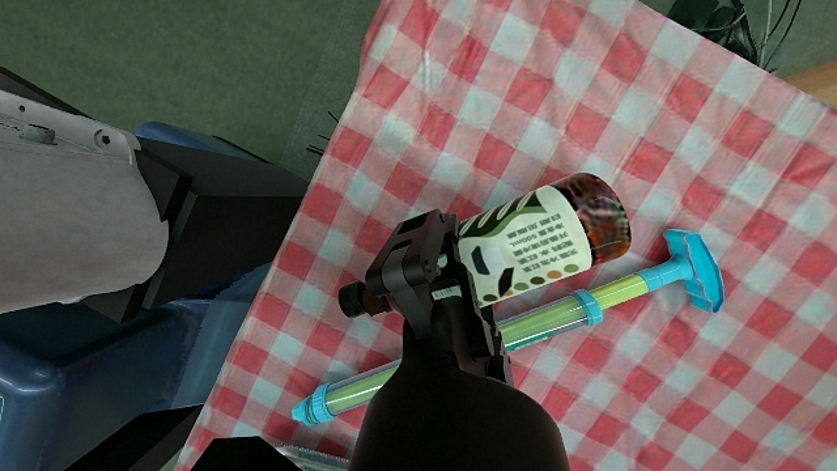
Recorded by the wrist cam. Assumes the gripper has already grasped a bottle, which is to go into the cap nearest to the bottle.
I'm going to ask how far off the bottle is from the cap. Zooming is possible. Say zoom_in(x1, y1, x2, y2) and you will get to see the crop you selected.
zoom_in(290, 230, 430, 370)
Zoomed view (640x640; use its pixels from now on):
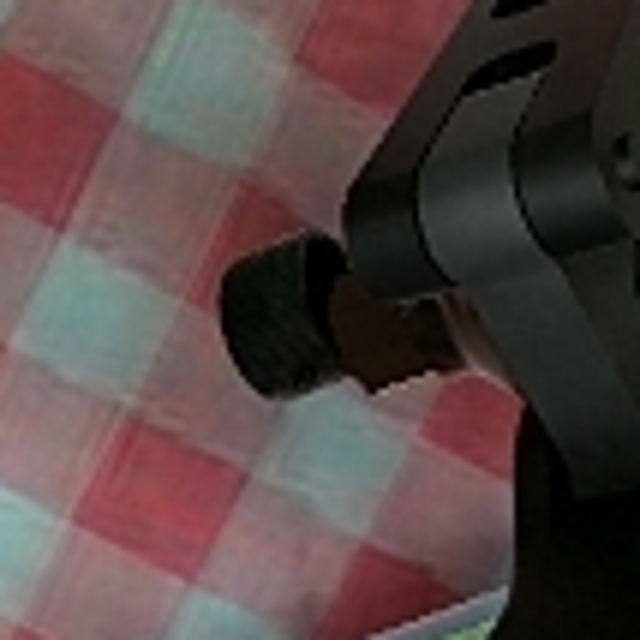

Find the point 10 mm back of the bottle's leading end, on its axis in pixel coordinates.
[410, 315]

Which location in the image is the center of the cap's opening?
[337, 297]

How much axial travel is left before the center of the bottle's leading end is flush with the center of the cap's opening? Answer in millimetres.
3.2 mm

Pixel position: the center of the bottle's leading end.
[362, 334]

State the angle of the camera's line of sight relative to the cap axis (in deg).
67 degrees

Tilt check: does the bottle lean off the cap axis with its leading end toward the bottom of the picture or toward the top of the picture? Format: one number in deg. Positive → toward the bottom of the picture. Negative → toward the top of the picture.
-1

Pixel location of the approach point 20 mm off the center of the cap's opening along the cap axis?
[432, 256]

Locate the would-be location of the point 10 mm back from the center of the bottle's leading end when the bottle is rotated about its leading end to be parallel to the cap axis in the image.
[410, 313]

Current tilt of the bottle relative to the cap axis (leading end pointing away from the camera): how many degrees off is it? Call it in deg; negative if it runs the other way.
4

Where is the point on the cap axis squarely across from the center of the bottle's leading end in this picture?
[352, 291]

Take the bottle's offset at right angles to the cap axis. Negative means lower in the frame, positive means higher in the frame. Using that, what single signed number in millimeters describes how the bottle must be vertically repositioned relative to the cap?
+7.9 mm

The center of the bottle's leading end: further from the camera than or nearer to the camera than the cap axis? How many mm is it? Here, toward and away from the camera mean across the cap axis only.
Unclear from this view: probably between 7.0 mm nearer and 6.0 mm further. A closer look or another angle would help.

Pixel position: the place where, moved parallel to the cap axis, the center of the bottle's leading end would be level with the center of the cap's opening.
[346, 341]

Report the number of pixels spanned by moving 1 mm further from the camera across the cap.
2.1

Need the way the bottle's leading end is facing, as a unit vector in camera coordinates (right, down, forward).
[-0.90, 0.39, 0.18]
